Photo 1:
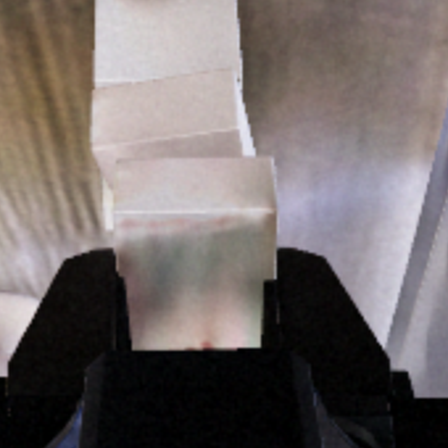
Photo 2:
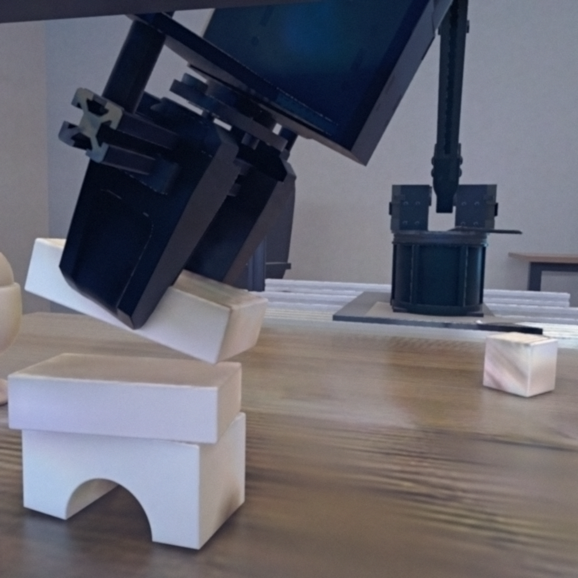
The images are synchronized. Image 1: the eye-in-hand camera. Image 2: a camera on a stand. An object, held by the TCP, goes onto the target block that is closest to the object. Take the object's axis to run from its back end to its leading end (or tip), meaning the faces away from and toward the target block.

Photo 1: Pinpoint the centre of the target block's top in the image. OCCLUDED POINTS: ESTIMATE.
[191, 217]
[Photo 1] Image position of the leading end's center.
[197, 268]
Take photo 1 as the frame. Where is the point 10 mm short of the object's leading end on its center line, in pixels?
[197, 305]
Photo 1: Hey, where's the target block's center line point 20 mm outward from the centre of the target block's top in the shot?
[195, 302]
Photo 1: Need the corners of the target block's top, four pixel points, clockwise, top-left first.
[87, 150], [240, 128], [277, 273], [153, 286]
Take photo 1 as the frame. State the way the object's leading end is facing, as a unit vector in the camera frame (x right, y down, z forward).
[0.05, -0.68, 0.73]
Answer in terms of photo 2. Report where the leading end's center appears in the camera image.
[143, 319]
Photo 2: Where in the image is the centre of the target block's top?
[131, 368]
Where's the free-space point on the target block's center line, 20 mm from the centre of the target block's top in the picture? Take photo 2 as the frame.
[131, 299]
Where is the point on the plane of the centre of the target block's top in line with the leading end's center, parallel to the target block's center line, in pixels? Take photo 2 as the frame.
[143, 369]
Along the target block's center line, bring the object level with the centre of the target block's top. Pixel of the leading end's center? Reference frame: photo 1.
[194, 206]
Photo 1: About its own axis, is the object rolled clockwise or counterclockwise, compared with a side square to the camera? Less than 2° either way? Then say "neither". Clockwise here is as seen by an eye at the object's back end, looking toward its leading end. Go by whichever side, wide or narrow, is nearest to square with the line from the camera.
neither
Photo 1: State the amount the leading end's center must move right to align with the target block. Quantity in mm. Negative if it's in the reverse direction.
-0.6
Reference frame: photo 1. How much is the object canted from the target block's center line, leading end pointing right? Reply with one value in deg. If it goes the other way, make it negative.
1
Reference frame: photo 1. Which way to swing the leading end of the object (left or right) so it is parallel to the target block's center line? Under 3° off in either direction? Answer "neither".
neither
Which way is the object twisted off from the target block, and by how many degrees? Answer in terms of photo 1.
Clockwise, 10°
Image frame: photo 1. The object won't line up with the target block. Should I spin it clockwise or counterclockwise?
Spin it 10° counterclockwise.
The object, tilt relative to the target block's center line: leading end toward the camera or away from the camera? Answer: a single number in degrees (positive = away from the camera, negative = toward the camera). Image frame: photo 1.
15
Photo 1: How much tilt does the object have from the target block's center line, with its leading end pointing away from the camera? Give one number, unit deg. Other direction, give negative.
15
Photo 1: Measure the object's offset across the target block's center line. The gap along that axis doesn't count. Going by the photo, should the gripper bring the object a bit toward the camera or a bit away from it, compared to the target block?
A bit away from the camera, 4.4 mm.
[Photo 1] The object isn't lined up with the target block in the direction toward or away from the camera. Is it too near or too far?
Too near
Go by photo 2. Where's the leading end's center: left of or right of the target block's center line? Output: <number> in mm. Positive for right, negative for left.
3.4
